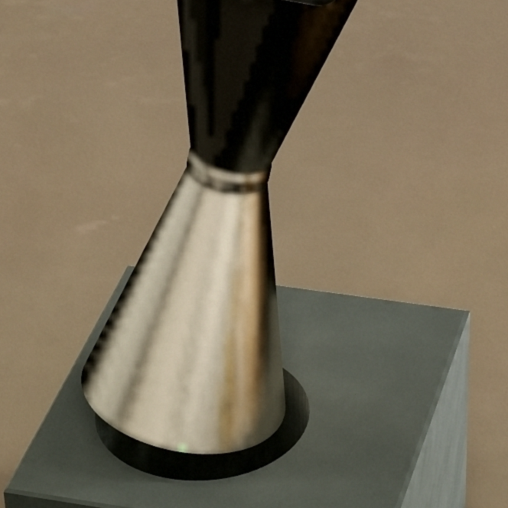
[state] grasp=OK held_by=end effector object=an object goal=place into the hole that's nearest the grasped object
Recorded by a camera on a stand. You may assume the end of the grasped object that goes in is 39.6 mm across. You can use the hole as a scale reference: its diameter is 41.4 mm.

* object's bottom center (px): [183, 394]
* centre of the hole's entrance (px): [202, 412]
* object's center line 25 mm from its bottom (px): [205, 283]
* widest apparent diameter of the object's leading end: 207 px
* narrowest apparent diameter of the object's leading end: 112 px
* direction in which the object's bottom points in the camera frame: [-0.17, 0.84, 0.52]
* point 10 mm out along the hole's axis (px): [199, 370]
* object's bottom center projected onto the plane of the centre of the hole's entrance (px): [184, 413]
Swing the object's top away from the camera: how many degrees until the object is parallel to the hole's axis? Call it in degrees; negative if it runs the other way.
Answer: -4
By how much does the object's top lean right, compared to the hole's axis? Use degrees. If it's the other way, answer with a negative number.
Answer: 12
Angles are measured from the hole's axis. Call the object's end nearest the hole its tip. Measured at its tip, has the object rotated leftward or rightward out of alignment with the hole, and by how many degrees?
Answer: Leftward, 12°
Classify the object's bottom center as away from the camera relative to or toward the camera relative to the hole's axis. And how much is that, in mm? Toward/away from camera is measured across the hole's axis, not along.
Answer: 0.2 mm toward
